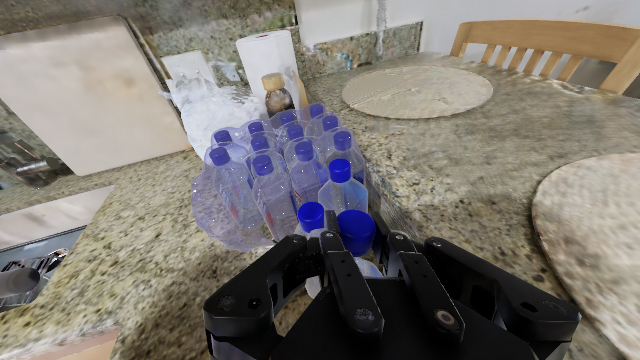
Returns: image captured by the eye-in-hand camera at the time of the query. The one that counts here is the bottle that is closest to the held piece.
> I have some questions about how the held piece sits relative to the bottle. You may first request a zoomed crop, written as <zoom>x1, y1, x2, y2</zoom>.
<zoom>310, 190, 410, 290</zoom>
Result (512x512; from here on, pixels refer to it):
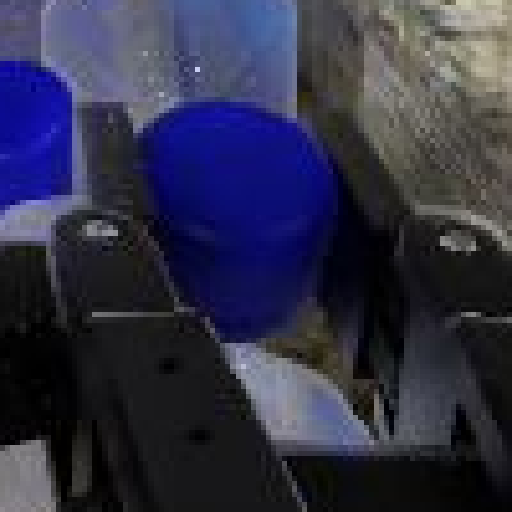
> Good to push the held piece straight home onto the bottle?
Not yet. Tilt the held piece's top 9° to the left and 7° toward the viewer, pivoting on its leading end. Move the held piece 8.7 mm toward the viewer. Then guide it straight on.
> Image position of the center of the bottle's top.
[228, 404]
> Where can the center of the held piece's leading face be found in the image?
[216, 258]
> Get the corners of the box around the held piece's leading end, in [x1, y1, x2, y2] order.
[117, 184, 316, 344]
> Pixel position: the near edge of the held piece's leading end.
[223, 344]
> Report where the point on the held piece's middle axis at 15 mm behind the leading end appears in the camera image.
[229, 187]
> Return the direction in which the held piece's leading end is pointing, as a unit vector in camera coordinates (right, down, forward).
[-0.04, 0.82, 0.57]
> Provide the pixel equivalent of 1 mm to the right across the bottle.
6.4
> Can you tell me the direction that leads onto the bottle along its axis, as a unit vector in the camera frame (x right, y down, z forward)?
[0.14, 0.74, 0.66]
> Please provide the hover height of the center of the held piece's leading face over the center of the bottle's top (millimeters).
27.9
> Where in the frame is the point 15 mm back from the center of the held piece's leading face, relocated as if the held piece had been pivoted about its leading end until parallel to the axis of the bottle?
[212, 198]
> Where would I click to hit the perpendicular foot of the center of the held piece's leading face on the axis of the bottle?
[223, 312]
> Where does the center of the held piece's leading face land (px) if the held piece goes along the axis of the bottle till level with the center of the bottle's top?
[222, 352]
